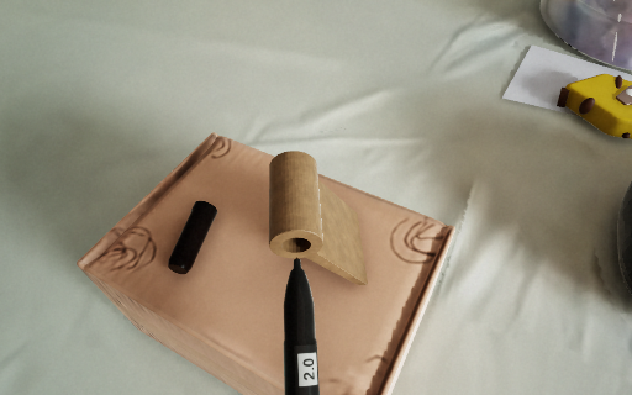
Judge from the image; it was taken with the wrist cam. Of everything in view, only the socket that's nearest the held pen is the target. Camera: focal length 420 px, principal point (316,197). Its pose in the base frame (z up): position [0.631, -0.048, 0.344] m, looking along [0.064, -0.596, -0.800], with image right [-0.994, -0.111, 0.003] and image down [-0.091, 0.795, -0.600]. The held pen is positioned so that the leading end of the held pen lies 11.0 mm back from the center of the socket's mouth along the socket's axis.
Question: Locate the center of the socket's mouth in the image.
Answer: (296,245)
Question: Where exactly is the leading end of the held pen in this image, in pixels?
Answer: (296,257)
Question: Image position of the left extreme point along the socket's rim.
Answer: (281,246)
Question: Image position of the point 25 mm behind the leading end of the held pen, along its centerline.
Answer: (298,311)
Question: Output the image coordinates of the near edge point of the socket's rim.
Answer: (296,237)
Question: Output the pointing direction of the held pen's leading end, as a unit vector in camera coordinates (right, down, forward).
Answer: [-0.05, -0.94, 0.34]
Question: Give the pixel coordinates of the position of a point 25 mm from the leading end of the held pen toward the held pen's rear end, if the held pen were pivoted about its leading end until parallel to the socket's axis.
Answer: (298,307)
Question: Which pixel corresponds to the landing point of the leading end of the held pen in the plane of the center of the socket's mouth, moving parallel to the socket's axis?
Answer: (296,237)
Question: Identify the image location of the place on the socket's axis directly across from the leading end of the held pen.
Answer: (297,264)
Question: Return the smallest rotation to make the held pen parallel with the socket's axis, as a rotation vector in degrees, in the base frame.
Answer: [17, 3, 0]
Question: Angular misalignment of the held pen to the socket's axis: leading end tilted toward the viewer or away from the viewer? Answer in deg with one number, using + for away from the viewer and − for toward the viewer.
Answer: -17
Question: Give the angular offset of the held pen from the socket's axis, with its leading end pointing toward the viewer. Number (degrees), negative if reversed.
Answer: 17
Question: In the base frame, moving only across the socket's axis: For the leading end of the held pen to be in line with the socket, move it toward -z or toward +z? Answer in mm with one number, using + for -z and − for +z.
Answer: 7.8
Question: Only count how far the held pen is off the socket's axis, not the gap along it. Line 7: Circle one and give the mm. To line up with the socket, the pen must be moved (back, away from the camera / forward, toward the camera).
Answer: Back, away from the camera, 7.8 mm
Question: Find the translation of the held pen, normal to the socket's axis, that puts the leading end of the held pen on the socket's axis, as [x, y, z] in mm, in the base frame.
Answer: [0.2, 0.0, -7.8]
